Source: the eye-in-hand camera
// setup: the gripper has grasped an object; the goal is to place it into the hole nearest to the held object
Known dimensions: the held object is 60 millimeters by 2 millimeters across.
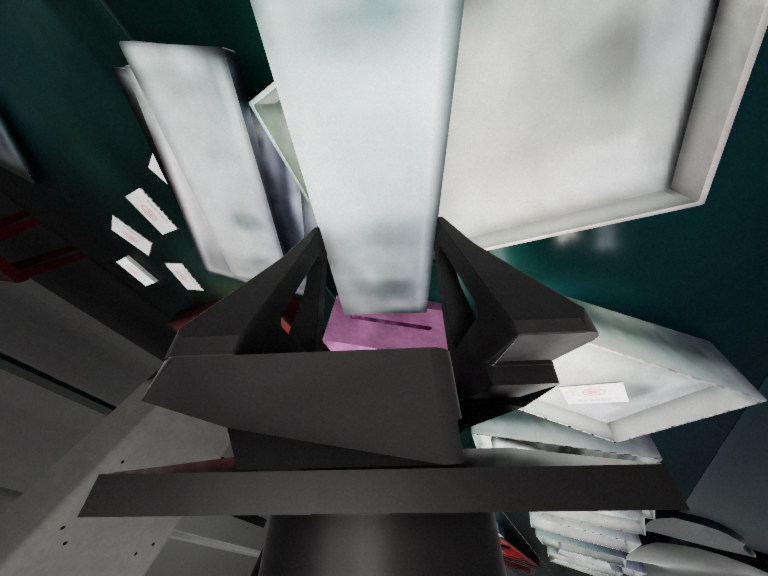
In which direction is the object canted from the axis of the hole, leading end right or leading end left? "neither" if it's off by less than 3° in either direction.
neither
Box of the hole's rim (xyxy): [350, 314, 431, 330]
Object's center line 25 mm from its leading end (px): (383, 288)
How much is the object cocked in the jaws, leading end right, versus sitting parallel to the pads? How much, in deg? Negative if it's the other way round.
0.5
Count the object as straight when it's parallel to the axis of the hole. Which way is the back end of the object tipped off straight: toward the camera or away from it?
The back end is tipped away from the camera.
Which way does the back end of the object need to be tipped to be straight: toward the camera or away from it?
The back end needs to be tipped toward the camera.
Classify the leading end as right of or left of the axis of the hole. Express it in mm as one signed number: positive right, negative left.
-3
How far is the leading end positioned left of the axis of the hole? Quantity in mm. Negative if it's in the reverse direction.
3
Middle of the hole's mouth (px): (390, 322)
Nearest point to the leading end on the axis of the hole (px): (390, 318)
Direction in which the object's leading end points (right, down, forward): [0.06, 0.69, 0.72]
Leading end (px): (385, 312)
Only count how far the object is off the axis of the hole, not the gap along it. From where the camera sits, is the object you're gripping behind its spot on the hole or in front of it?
Behind
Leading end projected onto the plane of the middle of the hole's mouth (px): (385, 316)
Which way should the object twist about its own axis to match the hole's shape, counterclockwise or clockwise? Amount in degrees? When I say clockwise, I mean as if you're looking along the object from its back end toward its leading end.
Clockwise, 9.8°
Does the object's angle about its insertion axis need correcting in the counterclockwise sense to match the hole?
No.
